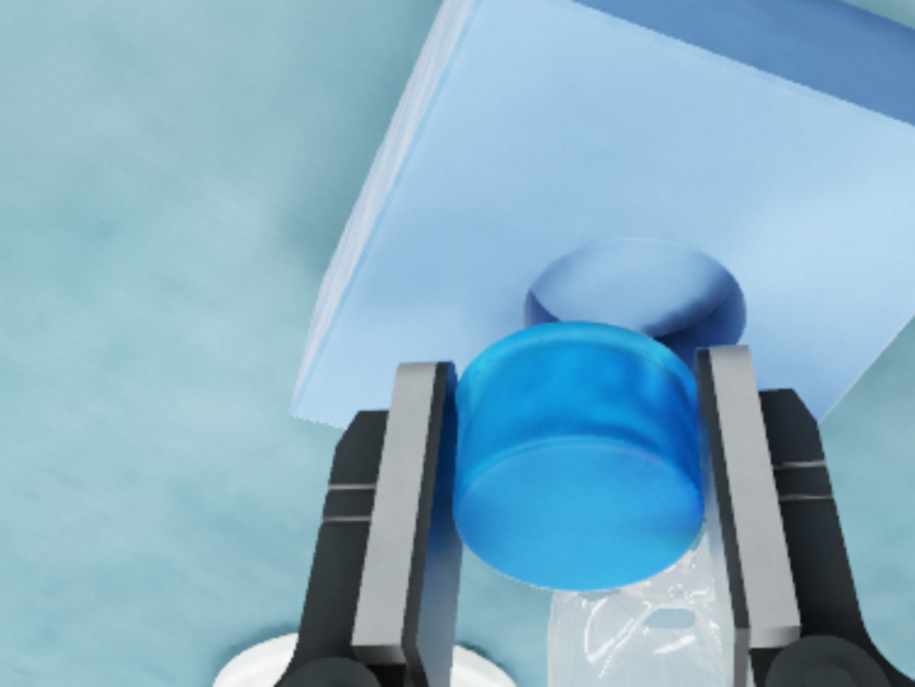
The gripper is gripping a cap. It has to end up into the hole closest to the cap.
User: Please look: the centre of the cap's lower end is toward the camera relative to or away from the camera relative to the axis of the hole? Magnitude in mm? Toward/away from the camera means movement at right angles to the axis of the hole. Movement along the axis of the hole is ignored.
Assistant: Toward, 7.0 mm
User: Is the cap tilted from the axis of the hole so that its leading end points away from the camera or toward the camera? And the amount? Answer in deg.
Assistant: Away, 1 degree
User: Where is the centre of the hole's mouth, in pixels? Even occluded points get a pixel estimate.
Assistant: x=634, y=318
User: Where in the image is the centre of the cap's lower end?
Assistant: x=577, y=403
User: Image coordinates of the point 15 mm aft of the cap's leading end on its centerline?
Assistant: x=579, y=504
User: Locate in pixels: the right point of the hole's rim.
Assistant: x=747, y=315
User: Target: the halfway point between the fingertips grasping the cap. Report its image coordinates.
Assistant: x=578, y=437
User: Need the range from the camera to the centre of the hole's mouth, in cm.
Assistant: 17.4 cm
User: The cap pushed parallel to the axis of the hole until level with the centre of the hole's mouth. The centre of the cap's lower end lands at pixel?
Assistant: x=576, y=287
